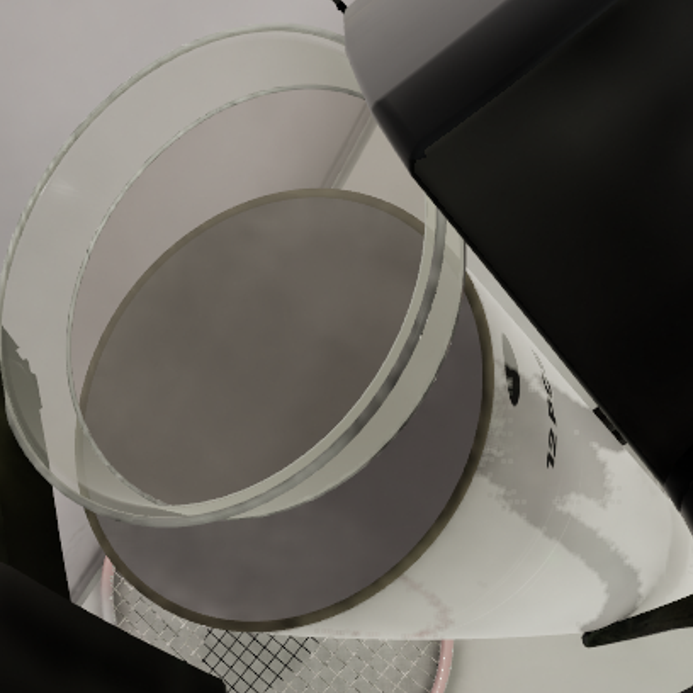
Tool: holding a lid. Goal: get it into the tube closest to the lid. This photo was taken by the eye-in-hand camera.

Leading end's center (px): (244, 289)

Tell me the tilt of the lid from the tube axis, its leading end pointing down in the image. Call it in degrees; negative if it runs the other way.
-2

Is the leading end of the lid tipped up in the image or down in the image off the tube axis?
Up
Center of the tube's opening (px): (259, 397)

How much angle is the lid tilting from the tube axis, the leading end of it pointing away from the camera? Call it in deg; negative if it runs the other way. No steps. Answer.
0

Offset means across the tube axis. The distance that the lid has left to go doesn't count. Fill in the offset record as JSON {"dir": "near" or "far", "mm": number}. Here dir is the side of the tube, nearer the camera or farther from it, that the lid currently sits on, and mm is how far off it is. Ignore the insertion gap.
{"dir": "far", "mm": 4.0}
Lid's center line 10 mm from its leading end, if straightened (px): (202, 259)
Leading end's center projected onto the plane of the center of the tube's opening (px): (283, 316)
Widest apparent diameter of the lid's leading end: 462 px
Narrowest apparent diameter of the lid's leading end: 365 px

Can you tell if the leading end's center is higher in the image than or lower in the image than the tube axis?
Higher

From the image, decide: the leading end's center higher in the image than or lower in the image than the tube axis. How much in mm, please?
Higher, 11.4 mm
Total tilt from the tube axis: 3 degrees
